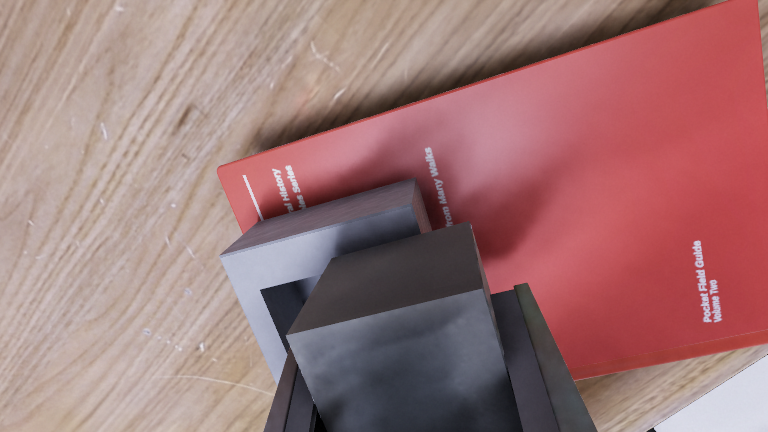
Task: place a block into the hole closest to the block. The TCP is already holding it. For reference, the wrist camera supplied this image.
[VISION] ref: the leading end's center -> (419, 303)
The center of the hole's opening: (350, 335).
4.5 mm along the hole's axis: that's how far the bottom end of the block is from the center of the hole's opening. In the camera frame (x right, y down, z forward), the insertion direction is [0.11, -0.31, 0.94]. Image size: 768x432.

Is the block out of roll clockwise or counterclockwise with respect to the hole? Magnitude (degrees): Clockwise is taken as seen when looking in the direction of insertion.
0.9° counterclockwise

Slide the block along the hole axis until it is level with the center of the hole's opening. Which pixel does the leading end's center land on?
(419, 297)

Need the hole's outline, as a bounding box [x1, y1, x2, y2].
[259, 255, 438, 405]

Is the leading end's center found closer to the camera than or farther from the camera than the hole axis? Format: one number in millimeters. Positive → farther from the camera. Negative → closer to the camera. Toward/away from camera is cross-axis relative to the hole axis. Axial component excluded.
-23.9

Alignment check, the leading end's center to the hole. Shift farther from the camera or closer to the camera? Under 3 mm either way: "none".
farther

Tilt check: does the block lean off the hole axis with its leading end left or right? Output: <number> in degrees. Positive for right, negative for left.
0.8

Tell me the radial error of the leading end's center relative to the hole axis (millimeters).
34.3
